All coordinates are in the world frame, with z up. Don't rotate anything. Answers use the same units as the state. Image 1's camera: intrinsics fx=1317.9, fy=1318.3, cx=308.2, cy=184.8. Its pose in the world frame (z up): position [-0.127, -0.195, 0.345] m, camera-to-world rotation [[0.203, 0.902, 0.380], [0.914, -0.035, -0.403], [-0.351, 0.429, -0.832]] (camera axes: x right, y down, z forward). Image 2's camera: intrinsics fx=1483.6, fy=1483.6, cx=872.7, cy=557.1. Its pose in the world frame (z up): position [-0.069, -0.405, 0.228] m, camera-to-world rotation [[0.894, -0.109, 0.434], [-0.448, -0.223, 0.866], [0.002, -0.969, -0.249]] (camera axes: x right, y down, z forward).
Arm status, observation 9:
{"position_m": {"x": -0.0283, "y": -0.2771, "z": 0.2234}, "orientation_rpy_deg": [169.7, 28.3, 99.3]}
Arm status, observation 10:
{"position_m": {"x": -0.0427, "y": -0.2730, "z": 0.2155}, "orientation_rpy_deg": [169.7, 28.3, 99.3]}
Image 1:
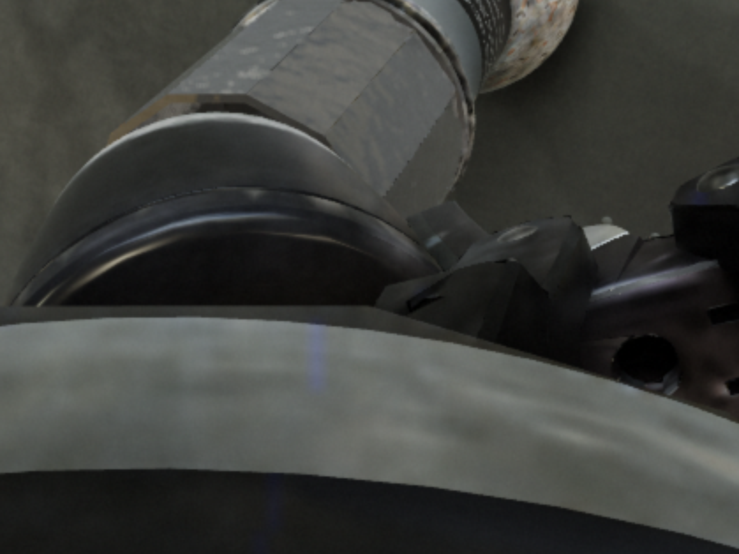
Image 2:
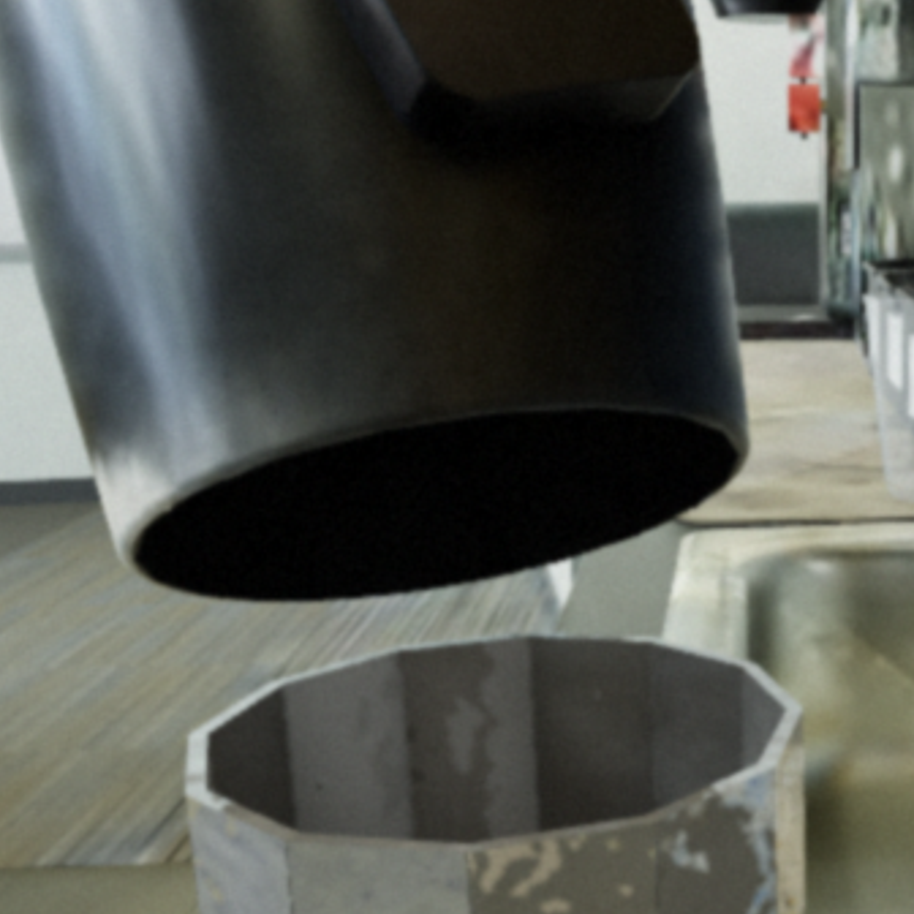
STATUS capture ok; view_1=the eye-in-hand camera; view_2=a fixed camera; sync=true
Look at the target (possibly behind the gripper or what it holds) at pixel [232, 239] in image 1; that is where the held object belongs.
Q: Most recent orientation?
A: [169.7, 28.3, 99.3]

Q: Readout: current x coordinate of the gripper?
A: -0.0427

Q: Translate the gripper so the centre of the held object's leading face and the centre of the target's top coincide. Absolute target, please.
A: {"x": -0.0410, "y": -0.2779, "z": 0.1993}

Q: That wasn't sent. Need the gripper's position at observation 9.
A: {"x": -0.0283, "y": -0.2771, "z": 0.2234}
